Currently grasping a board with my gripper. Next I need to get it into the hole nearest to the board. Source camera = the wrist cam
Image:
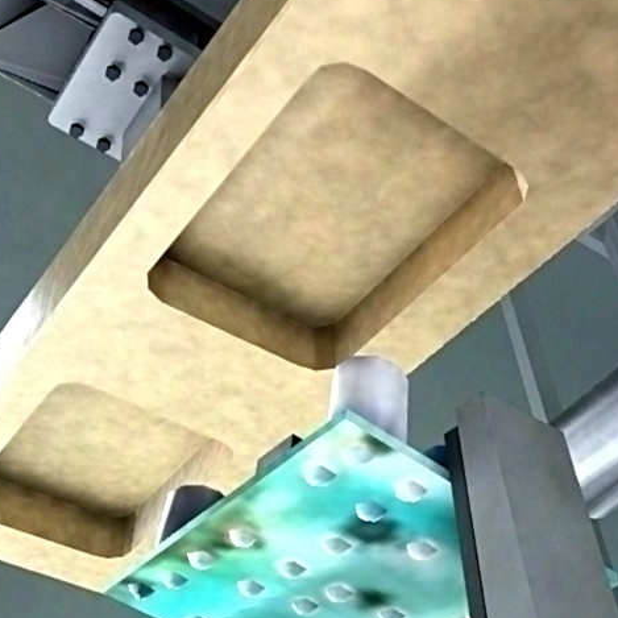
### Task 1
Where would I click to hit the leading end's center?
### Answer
(346, 485)
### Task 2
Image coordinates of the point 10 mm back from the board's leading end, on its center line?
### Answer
(341, 546)
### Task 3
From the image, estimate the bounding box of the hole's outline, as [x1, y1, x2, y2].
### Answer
[133, 47, 544, 380]
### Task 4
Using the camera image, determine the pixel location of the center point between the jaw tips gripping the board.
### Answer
(337, 532)
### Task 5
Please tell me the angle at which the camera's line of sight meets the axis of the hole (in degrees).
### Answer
41
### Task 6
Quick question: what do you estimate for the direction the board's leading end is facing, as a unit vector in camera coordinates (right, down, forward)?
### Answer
[0.14, -0.69, 0.71]
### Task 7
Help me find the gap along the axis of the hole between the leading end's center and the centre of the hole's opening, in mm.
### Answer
31.7
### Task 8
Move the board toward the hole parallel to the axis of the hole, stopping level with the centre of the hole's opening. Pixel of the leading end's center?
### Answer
(335, 325)
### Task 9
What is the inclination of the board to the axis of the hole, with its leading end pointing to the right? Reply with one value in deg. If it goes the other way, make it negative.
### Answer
7
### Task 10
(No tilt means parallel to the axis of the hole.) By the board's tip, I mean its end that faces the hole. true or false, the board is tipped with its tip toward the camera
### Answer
false
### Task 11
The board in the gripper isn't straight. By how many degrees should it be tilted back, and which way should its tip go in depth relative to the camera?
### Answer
2°, tip toward the camera
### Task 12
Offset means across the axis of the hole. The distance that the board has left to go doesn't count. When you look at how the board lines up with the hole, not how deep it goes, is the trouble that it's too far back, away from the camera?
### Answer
Yes
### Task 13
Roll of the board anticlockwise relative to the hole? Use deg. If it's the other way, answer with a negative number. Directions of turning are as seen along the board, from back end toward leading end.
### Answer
-2
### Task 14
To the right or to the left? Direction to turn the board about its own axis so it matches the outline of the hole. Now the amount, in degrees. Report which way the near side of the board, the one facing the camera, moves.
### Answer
2 degrees left
